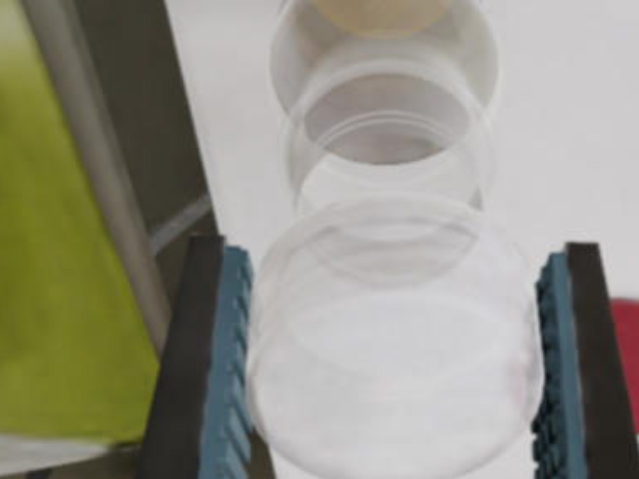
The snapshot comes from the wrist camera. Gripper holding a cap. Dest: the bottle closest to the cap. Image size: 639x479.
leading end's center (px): (394, 298)
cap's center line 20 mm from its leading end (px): (397, 402)
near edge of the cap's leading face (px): (392, 184)
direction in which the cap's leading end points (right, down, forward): [-0.09, -0.58, 0.81]
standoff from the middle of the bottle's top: 25.0 mm
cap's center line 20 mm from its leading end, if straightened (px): (396, 392)
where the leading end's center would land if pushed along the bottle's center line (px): (392, 209)

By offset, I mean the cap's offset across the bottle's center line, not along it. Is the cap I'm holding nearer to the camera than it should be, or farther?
It's farther than it should be.

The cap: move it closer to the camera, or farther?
Closer

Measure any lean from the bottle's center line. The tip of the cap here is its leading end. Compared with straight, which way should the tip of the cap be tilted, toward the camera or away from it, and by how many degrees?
Away from the camera, 5°
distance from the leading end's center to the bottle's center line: 0.7 mm
